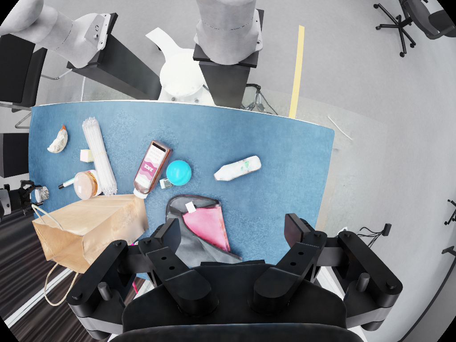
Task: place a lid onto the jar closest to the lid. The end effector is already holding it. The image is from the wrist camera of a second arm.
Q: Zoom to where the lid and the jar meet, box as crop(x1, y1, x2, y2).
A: crop(0, 150, 100, 250)
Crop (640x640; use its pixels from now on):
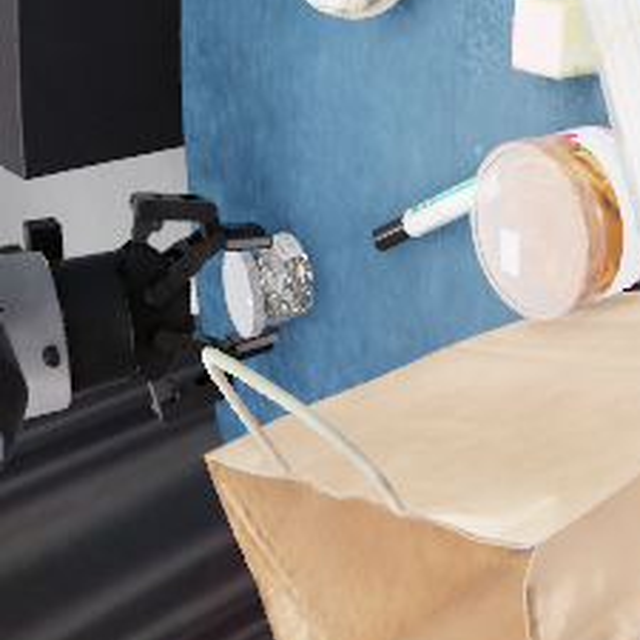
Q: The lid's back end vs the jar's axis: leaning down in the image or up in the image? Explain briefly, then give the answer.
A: Leading end at (248,290)
10 mm back along its center line: (236,292)
If it were straight, that would be at (237,294)
The difference has a component of 1.4 px up in the image
At about 1.63 px/mm, that's 1.4 / 1.63 = 0.9 mm
Its back end leans asin(0.9 / 10) = 5° that way, so its leading end points down in the image
Answer: Up
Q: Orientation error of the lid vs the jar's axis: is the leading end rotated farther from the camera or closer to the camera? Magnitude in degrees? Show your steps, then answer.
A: If it were straight, the lid would be seen about 61° from end-on
It's seen about 70° from end-on
Its back end leans 70 - 61 = 9° farther from the camera, so its leading end points closer to the camera
Answer: Closer, 9°
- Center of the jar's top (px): (256,285)
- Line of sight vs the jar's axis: 60°
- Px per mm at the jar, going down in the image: 1.6
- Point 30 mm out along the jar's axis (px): (222,296)
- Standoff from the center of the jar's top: 8.8 mm
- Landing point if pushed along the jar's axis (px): (258,287)
